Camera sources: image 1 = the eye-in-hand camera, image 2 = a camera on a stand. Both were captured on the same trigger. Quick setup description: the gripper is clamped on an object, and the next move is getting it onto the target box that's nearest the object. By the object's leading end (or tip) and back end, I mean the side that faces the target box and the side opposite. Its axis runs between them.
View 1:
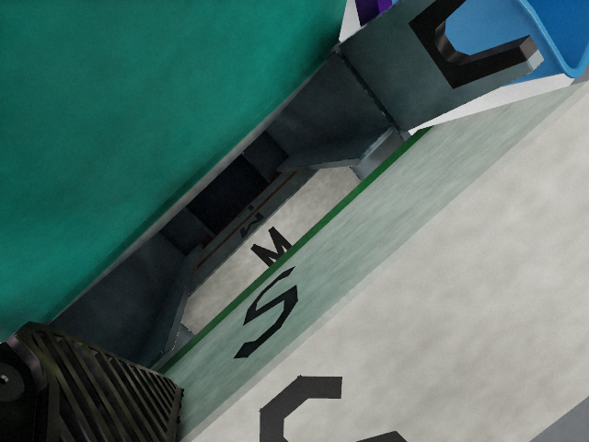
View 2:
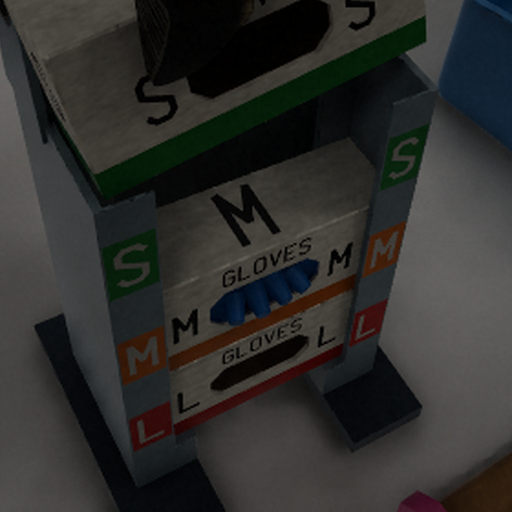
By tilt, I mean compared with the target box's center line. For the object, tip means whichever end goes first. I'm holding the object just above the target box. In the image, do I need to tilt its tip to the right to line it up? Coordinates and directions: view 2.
No
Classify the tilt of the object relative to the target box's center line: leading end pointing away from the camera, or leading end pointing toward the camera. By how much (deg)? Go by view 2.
toward, 1 degree
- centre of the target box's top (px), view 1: (279, 255)
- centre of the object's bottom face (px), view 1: (314, 301)
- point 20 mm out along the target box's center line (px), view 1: (286, 264)
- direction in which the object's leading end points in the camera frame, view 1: [-0.02, -0.17, 0.99]
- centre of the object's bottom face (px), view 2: (249, 87)
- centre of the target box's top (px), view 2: (245, 214)
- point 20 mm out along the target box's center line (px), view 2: (246, 185)
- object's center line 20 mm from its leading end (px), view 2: (240, 47)
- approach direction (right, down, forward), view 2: [-0.10, 0.66, 0.74]
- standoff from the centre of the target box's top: 77.2 mm
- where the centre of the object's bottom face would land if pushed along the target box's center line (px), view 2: (245, 213)
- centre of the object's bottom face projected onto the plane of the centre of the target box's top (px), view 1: (279, 254)
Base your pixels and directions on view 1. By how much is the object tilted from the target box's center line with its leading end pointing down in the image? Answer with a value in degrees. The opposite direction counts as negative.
-2
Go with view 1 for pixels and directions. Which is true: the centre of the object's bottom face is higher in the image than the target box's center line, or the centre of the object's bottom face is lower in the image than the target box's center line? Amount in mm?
higher, 0.8 mm
